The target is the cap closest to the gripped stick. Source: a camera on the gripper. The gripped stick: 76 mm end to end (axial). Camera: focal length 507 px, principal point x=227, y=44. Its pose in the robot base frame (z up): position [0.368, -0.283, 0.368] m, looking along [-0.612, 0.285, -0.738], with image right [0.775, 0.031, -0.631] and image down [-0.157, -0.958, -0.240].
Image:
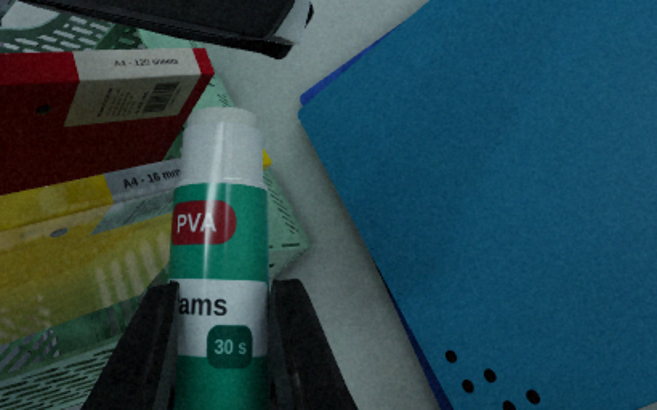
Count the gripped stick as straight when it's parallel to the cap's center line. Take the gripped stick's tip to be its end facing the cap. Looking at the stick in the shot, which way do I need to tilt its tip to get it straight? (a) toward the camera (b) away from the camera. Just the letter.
a

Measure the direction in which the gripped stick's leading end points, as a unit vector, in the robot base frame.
[-0.11, 0.98, -0.13]

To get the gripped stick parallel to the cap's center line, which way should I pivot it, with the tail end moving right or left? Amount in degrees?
left, 12°

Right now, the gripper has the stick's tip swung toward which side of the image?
Left

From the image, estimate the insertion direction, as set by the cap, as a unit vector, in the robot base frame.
[0.31, 0.95, 0.04]

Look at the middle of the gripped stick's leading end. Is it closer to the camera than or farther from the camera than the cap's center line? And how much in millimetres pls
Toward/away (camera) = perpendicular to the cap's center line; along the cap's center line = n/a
Can't tell exactly from this view: probably between 5 mm closer and 12 mm farther. A closer look or another angle would help.

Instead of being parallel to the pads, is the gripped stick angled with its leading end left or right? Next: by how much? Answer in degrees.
0°

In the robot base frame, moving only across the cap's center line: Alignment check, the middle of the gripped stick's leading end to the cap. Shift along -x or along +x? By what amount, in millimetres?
+x, 6 mm
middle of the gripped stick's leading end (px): x=223, y=117
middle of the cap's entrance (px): x=254, y=33
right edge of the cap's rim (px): x=295, y=44
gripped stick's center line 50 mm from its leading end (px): x=215, y=388
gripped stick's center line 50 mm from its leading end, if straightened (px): x=167, y=343
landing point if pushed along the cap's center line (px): x=243, y=34
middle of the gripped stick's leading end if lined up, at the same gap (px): x=232, y=122
